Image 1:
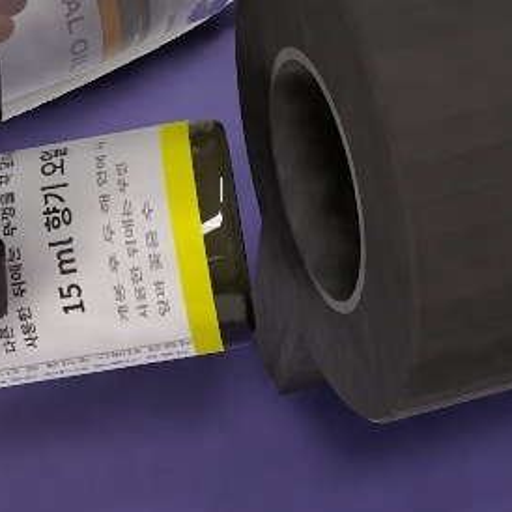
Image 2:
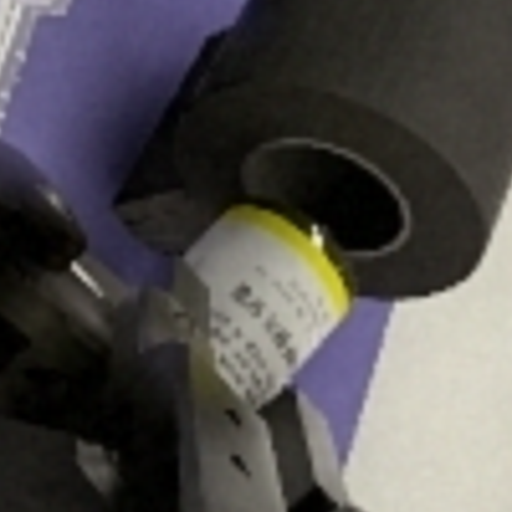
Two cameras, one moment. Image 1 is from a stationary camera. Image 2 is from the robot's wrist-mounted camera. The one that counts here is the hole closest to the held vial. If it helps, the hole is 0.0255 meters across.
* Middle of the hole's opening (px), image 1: (314, 182)
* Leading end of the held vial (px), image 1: (241, 230)
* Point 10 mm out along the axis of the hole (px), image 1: (221, 204)
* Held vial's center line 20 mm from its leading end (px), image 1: (51, 261)
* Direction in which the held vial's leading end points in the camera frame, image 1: [0.98, -0.15, -0.08]
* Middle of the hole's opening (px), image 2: (324, 200)
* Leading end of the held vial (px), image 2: (296, 250)
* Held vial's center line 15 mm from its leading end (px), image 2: (237, 316)
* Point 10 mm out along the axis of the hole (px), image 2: (301, 250)
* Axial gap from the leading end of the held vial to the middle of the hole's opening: 8.1 mm
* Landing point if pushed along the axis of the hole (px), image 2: (315, 210)
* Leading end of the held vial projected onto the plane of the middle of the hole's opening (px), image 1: (315, 211)
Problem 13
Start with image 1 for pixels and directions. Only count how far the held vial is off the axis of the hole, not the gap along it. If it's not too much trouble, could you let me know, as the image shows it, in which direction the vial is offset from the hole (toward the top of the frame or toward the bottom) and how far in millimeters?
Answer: Toward the bottom of the frame, 3.0 mm
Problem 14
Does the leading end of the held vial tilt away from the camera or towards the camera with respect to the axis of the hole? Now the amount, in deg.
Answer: Towards, 14°
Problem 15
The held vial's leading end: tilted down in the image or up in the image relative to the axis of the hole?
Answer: Down
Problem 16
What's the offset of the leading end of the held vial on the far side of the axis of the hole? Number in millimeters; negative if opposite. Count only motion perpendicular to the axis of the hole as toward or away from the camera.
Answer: 2.1
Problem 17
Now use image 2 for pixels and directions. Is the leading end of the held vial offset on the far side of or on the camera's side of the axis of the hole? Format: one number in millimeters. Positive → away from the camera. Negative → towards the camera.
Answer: 3.6
